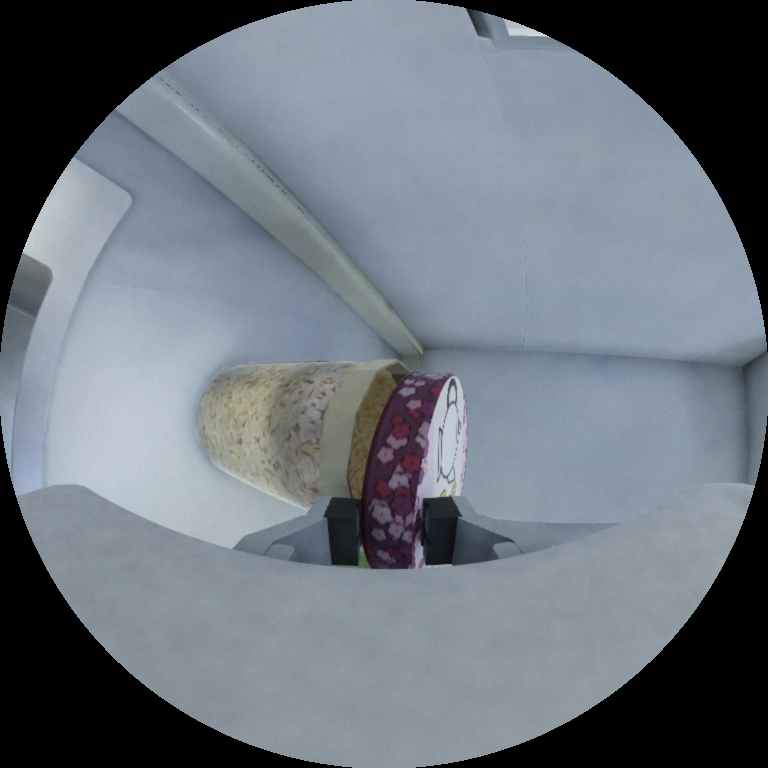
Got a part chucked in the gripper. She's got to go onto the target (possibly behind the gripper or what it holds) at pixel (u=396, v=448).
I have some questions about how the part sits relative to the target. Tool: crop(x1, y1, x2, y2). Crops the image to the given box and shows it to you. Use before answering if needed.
crop(180, 290, 540, 650)
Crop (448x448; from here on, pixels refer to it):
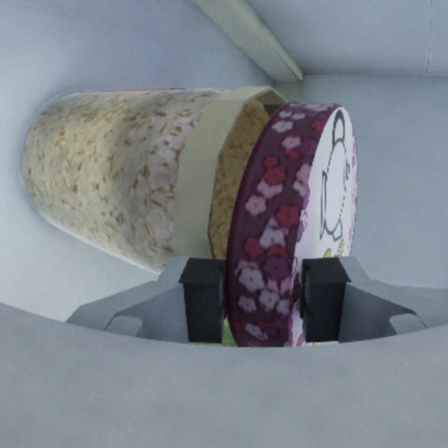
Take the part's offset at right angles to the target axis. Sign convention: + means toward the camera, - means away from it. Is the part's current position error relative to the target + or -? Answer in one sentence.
The error is +.
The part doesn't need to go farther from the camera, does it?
Yes, it does.
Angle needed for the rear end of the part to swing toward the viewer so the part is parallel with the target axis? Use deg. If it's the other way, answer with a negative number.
-1
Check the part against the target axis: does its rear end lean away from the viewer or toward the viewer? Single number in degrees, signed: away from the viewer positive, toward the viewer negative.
-1
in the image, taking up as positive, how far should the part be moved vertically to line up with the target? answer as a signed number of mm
+13 mm
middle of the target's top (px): [269, 197]
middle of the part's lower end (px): [290, 231]
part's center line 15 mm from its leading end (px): [327, 236]
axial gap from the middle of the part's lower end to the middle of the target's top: 14 mm
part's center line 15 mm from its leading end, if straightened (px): [327, 237]
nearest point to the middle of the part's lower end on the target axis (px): [299, 201]
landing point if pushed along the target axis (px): [258, 226]
